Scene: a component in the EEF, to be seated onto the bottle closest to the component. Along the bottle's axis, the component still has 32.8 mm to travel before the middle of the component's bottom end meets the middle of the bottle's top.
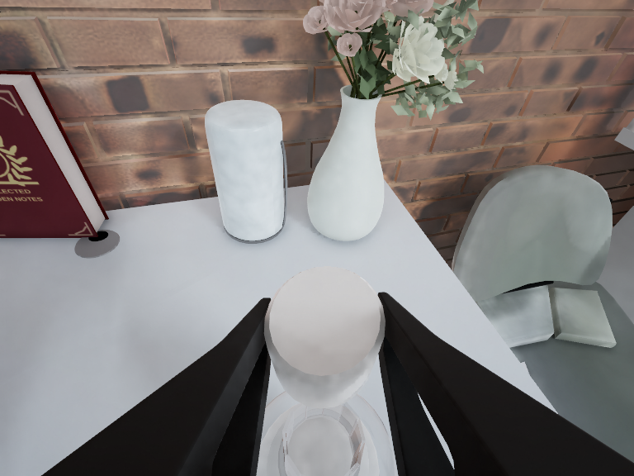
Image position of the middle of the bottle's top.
(323, 435)
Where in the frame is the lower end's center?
(324, 350)
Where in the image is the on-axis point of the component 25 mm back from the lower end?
(324, 322)
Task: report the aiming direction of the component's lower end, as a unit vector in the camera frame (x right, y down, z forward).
[0.01, 0.61, 0.79]
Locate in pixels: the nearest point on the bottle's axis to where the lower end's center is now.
(331, 405)
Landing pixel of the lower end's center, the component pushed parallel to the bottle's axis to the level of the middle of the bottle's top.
(318, 387)
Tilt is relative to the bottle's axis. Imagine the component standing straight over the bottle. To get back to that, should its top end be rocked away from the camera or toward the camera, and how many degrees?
Away from the camera, 9 degrees.
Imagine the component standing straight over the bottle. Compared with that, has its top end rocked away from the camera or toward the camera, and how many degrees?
Toward the camera, 9 degrees.
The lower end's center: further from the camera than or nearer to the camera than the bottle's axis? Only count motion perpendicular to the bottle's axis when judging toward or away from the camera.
Further
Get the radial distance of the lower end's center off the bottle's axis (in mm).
18.6 mm
